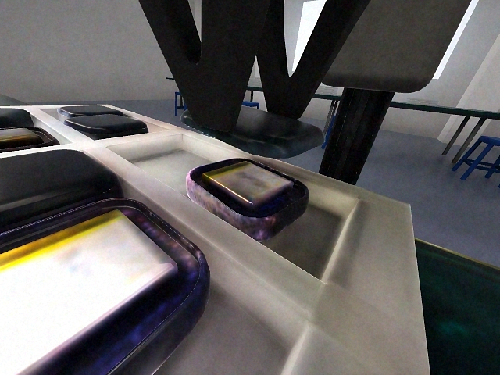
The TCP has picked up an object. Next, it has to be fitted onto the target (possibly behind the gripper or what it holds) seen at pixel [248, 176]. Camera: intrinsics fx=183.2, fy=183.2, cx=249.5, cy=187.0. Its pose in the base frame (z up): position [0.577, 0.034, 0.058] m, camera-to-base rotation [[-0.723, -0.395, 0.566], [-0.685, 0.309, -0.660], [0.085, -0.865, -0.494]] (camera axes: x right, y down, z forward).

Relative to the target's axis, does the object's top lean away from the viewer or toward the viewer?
Toward

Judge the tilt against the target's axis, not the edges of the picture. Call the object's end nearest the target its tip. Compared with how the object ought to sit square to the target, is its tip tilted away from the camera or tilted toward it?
Away from the camera

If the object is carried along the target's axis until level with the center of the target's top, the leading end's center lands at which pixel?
(248, 176)

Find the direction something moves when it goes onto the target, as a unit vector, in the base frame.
[0.00, 0.00, -1.00]

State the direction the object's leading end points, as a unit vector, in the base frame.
[0.06, 0.00, -1.00]

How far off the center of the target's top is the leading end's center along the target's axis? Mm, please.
19.4 mm

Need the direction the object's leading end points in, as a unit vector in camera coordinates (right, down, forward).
[-0.13, 0.84, 0.53]

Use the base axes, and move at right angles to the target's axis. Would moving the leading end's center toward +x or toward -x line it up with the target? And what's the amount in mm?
+x, 0.1 mm
